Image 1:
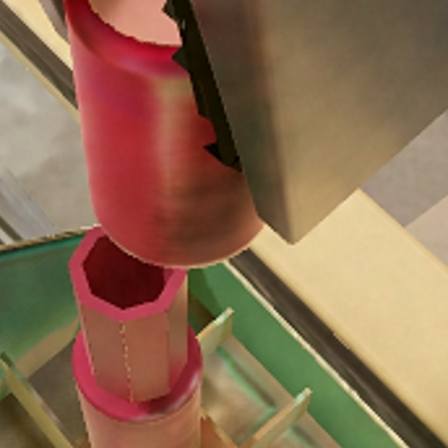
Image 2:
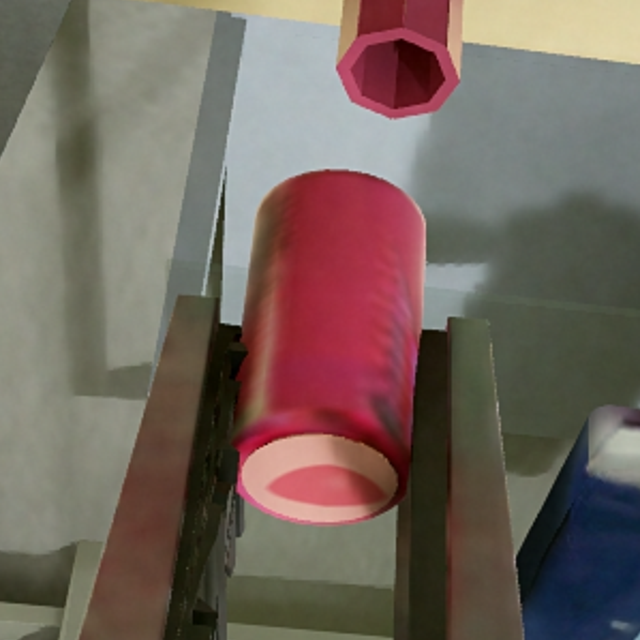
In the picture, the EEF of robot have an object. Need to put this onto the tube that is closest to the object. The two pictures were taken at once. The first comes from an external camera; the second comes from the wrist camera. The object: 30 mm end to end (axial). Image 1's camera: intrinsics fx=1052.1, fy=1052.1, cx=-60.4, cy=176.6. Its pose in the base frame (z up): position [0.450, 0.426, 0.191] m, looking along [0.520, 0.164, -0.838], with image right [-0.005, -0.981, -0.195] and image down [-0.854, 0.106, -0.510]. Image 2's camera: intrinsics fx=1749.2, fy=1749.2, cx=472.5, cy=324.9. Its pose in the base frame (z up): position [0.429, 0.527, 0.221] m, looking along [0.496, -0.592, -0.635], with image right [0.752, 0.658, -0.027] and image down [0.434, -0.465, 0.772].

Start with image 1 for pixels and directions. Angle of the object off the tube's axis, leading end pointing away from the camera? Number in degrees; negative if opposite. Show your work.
If it were straight, the object would be seen about 30° from end-on
It's seen about 31° from end-on
Its tail end leans 31 - 30 = 1° away from the camera, so its leading end points toward the camera
Answer: -1
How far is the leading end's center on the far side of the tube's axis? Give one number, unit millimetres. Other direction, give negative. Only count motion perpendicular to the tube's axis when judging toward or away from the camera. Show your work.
Image 1: leading end at (181, 190), tube at (126, 267)
Image 2: leading end at (340, 225), tube at (398, 74)
Let g be the gap along the axis, d the offset away from image 1's camera, and s the offset to the right in image 1
s ≈ 5.9 mm
In image 1 it looks 6.8 mm out along the axis: 0.44 g + 0.9 d - 0.05 s = 6.8
In image 2 it looks 15.2 mm out along the axis: 0.68 g + 0.47 d + 0.57 s = 15.2
Solving: g = 18.1 mm, d = -0.9 mm
Answer: -0.9
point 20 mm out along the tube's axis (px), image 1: (116, 174)
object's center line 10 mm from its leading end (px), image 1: (181, 130)
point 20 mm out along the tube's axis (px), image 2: (387, 215)
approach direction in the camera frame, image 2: [0.03, -0.77, 0.64]
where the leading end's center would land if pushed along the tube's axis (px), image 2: (353, 98)
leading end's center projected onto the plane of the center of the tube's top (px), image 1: (181, 274)
